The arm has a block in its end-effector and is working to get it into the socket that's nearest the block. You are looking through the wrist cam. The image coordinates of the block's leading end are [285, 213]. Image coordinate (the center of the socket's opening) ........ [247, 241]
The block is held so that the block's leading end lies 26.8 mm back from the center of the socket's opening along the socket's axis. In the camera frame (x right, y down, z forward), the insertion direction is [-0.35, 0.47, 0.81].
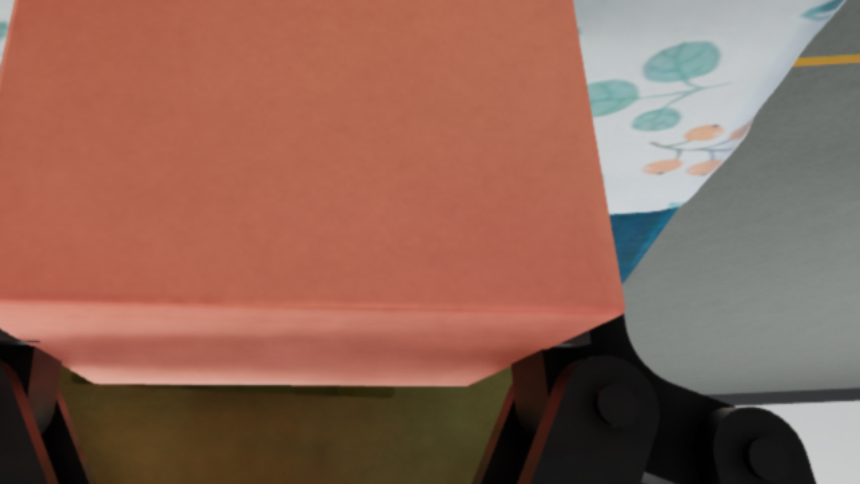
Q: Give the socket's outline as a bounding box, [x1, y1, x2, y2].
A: [70, 94, 395, 398]
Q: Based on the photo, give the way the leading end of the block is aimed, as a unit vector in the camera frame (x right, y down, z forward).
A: [-0.08, 0.43, 0.90]
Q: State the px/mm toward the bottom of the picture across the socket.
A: 4.0
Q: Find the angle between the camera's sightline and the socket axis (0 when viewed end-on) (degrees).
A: 26
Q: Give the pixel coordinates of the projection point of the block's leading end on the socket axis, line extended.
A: [284, 196]
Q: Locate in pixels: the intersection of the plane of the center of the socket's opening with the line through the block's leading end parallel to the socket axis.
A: [248, 257]
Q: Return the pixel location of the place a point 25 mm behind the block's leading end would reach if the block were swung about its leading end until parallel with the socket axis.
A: [331, 159]
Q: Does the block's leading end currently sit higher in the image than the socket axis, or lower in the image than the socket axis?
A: Lower
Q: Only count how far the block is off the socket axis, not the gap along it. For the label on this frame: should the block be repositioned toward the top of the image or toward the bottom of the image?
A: Top
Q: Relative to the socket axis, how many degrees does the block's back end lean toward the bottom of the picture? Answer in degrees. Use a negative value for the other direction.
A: 5
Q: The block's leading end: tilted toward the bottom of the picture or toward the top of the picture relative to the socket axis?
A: Up
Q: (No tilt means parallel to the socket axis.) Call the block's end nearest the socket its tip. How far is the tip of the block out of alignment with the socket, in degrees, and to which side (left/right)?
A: 16 degrees, right
